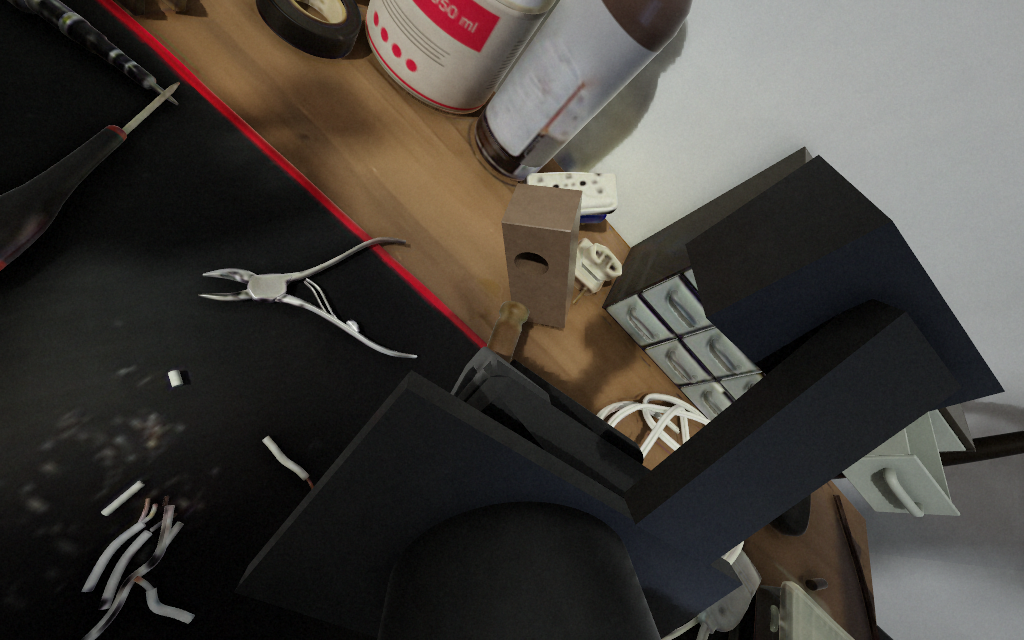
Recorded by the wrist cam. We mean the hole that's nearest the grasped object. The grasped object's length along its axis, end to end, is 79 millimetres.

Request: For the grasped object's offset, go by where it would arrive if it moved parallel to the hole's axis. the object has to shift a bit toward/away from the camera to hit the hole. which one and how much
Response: away, 2.6 mm
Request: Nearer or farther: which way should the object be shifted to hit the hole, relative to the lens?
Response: Farther
